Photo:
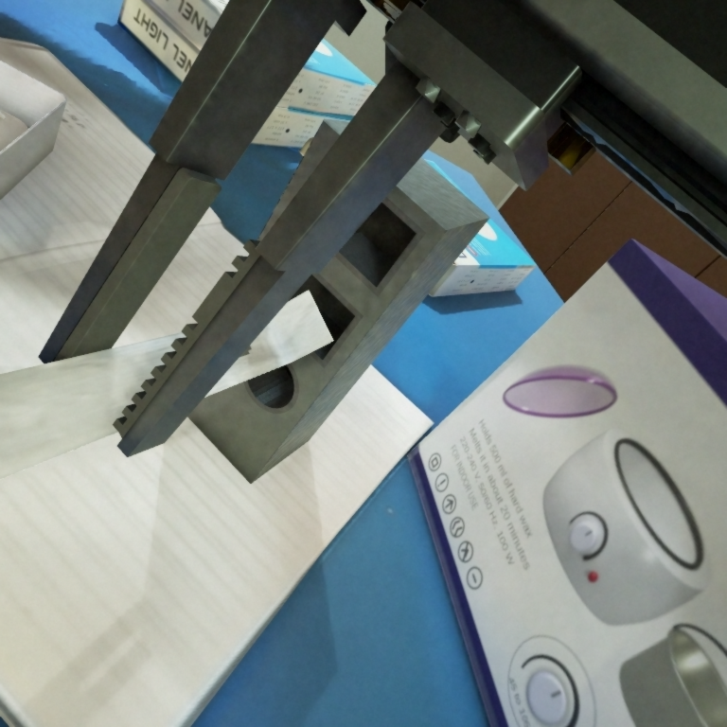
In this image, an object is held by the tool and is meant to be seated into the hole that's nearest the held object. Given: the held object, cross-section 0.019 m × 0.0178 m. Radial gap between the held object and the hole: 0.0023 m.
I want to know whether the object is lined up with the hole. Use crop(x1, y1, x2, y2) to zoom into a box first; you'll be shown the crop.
crop(220, 250, 430, 460)
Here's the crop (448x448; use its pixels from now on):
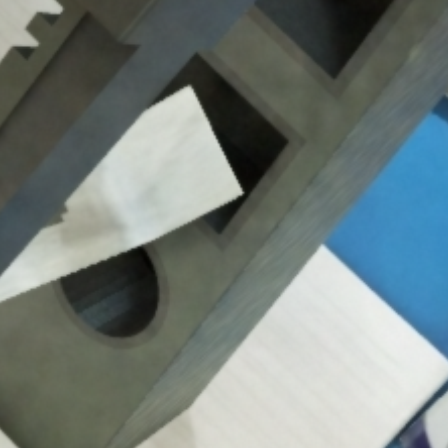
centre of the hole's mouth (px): [203, 140]
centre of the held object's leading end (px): [173, 163]
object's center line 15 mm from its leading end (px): [124, 177]
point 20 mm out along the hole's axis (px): [131, 170]
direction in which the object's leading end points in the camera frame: [0.39, -0.21, 0.90]
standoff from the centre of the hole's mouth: 6.6 mm
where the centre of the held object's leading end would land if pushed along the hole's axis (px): [196, 153]
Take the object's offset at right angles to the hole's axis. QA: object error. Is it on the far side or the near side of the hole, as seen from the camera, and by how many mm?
Far side, 2.3 mm
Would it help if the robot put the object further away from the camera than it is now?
No
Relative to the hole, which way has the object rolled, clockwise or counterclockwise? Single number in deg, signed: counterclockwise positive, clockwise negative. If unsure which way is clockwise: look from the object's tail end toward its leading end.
-22
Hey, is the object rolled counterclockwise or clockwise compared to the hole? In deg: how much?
22 deg clockwise
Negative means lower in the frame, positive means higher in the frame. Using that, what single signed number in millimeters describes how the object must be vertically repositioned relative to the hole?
+1.5 mm
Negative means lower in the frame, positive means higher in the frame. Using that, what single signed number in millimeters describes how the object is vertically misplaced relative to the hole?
-1.5 mm
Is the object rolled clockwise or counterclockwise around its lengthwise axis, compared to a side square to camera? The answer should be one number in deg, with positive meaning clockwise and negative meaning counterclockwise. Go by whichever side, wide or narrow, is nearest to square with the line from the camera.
-10
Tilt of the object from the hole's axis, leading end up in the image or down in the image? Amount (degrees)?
3 deg down
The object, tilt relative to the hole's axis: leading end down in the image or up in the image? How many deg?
3 deg down
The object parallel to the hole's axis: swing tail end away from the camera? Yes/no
yes
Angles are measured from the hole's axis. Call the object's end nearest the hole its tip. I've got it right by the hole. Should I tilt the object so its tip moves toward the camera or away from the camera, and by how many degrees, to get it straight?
Tip toward the camera, 7°
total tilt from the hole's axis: 8 deg
